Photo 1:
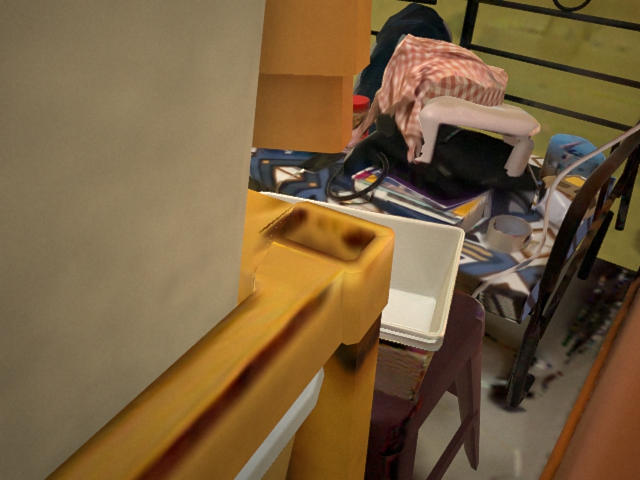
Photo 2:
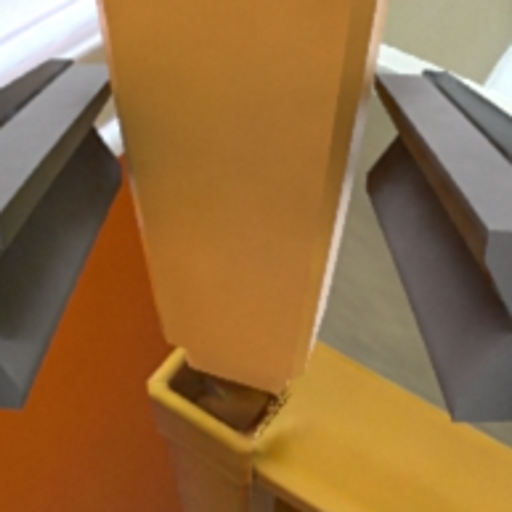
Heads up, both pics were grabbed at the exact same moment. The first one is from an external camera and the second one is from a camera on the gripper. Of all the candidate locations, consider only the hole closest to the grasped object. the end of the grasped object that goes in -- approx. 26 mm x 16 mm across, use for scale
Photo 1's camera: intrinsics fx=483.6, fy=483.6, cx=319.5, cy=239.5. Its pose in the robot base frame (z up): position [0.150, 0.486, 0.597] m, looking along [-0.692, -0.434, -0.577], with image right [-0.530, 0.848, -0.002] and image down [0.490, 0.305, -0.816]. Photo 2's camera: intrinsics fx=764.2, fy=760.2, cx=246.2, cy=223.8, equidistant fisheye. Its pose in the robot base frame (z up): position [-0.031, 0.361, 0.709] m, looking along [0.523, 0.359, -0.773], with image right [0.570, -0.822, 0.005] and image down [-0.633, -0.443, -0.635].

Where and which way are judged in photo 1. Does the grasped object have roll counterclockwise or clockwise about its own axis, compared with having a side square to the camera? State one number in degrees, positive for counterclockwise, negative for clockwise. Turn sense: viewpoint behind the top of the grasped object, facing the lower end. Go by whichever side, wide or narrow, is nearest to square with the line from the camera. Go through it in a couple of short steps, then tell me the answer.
Across its lower end, its midline runs from (257, 138) to (347, 144)
Square to the camera, that would run from (254, 142) to (348, 140)
So it's rolled about 18° clockwise
=> -18
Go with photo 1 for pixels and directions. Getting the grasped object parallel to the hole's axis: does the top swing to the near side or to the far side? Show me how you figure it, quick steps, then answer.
If it were straight, the grasped object would be seen about 66° from end-on
It's seen about 73° from end-on
Its top leans 73 - 66 = 7° to the far side, so its lower end points to the near side
=> Near side
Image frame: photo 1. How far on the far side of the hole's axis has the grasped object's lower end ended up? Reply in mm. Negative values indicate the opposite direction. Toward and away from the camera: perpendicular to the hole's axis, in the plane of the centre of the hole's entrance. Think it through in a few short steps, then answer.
Photo 1: lower end at (301, 141), hole at (326, 233)
Photo 2: lower end at (243, 352), hole at (219, 388)
Let g be the gap along the axis, d the offset away from photo 1's camera, and s the offset to the right in photo 1
s ≈ -7.1 mm
In photo 1 it looks 25.4 mm out along the axis: 0.82 g + 0.57 d + 0.02 s = 25.4
In photo 2 it looks 8.7 mm out along the axis: 0.45 g - 0.89 d + 0.09 s = 8.7
Solving: g = 28.4 mm, d = 3.9 mm
=> 3.9
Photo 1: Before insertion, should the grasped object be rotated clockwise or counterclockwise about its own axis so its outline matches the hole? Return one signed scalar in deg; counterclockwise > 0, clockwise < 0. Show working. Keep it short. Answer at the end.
Across its lower end, its midline runs from (257, 138) to (347, 144)
Matched to the hole, that would run from (263, 135) to (342, 148)
So it's rolled about 17° counterclockwise
=> -17
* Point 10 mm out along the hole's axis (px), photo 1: (326, 205)
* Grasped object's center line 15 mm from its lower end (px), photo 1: (299, 85)
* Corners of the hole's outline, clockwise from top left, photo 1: (273, 233), (304, 208), (379, 233), (352, 263)
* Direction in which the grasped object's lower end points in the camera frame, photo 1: [0.01, 0.88, 0.47]
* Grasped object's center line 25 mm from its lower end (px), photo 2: (244, 309)
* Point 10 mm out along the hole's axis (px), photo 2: (218, 372)
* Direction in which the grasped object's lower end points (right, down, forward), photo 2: [-0.01, 0.53, 0.85]
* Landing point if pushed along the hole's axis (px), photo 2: (243, 401)
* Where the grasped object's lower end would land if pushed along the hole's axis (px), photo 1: (303, 226)
